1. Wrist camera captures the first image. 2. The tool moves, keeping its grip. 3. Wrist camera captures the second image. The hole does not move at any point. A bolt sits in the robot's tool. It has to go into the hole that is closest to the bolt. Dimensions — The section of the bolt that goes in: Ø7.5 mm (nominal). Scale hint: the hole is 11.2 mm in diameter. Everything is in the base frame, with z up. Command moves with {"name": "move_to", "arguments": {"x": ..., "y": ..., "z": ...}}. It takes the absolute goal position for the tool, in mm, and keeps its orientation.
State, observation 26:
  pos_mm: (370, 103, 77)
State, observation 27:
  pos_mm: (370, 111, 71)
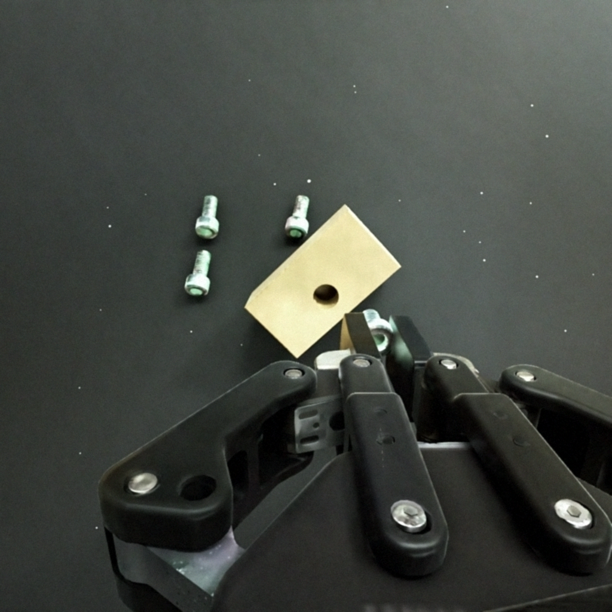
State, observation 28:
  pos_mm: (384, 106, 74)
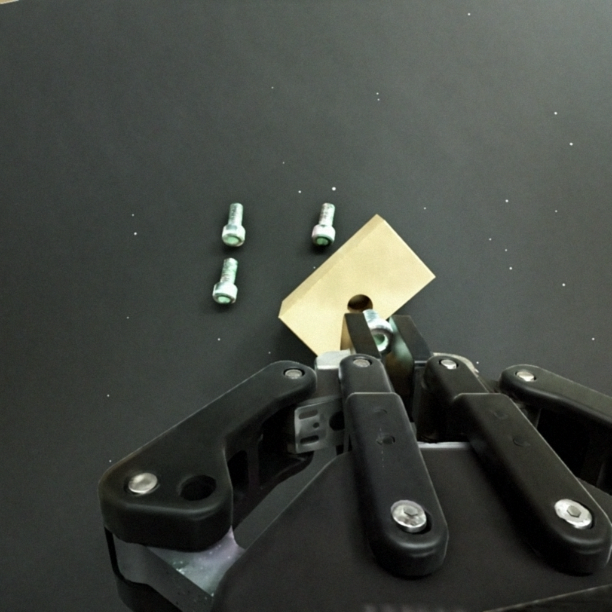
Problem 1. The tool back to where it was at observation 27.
{"name": "move_to", "arguments": {"x": 370, "y": 111, "z": 71}}
